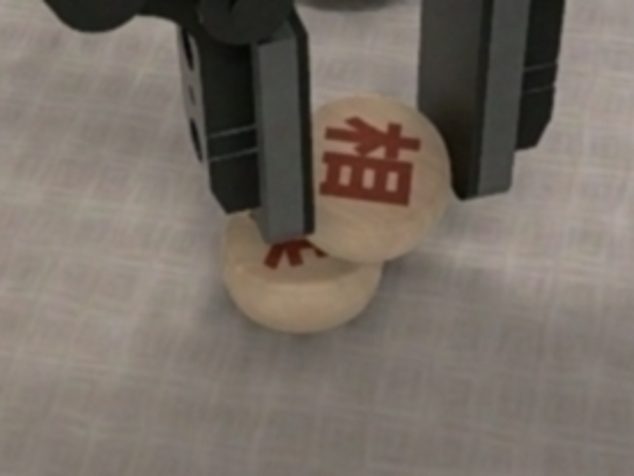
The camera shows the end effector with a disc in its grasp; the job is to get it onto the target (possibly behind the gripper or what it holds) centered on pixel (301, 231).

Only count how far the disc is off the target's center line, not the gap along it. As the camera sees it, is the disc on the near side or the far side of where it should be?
the far side
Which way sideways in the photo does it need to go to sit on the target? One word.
left
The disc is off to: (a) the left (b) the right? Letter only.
b
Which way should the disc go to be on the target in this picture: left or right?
left
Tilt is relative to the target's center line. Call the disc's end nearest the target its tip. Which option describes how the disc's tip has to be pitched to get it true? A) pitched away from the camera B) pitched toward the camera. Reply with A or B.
B
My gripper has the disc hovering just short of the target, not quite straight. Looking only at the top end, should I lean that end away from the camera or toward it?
Away from the camera.
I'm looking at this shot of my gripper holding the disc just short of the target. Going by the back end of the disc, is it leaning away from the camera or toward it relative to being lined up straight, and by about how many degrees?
Toward the camera, 17°
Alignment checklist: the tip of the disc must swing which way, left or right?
right
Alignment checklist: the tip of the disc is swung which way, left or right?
left
